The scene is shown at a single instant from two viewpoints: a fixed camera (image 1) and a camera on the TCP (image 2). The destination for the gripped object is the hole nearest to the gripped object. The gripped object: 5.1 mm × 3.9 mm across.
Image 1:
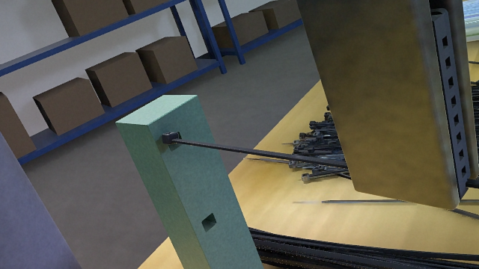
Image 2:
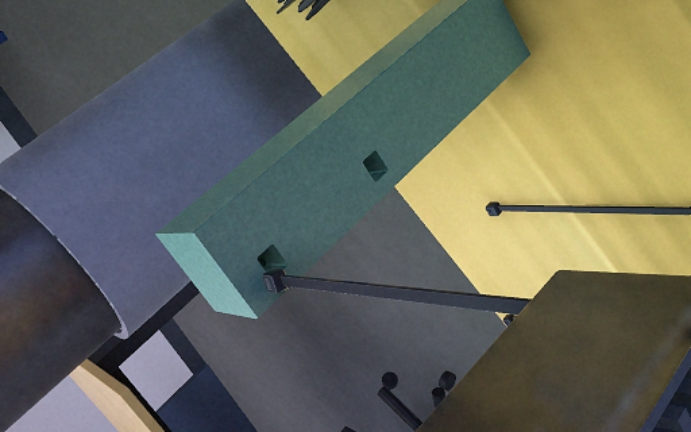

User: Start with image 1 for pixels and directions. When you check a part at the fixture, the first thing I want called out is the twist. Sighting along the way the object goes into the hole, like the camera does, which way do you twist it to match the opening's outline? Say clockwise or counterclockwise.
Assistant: counterclockwise
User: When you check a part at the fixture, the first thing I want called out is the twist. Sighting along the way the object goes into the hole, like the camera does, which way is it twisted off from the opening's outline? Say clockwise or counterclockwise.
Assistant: clockwise
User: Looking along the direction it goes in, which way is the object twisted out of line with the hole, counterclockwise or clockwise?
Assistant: It's twisted 17° clockwise out of line.
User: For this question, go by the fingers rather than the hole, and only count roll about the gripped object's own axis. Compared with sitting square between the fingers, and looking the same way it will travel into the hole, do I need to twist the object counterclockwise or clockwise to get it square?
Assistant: counterclockwise
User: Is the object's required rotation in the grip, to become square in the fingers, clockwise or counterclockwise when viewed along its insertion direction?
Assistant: Counterclockwise
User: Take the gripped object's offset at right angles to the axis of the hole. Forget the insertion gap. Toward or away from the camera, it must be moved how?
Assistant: Away from the camera
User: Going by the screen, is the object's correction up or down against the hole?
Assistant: The correction is down on the screen.
